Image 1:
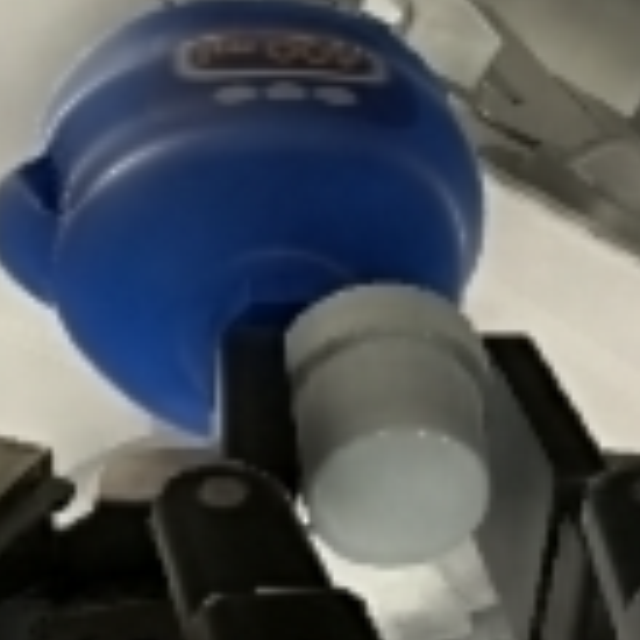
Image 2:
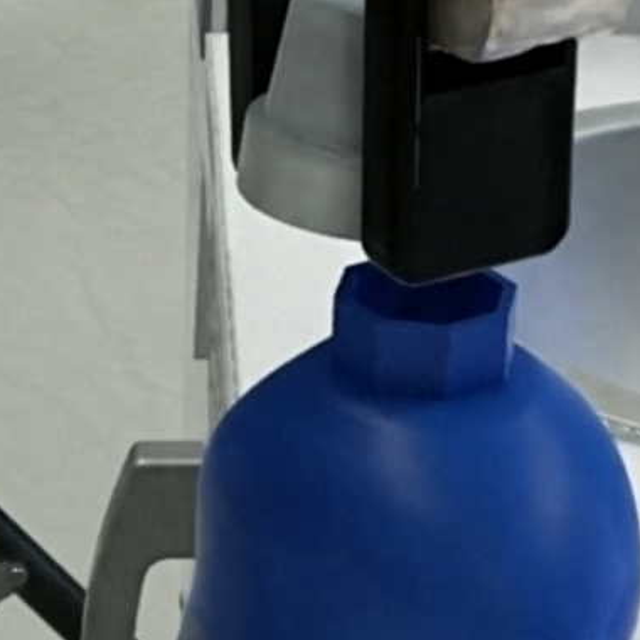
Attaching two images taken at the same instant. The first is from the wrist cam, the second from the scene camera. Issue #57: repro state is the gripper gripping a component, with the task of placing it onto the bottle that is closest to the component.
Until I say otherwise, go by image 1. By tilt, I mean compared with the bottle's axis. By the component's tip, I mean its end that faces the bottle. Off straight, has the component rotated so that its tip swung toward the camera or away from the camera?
Toward the camera

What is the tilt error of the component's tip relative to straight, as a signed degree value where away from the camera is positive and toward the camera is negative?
-8°

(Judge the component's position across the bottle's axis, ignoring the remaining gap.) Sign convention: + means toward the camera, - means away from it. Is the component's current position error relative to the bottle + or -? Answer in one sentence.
The error is +.

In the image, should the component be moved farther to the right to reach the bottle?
No

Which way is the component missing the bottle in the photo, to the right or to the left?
It's missing it to the right.

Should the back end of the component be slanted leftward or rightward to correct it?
It should be slanted rightward.

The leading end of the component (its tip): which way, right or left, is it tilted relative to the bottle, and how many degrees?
Right, 2°
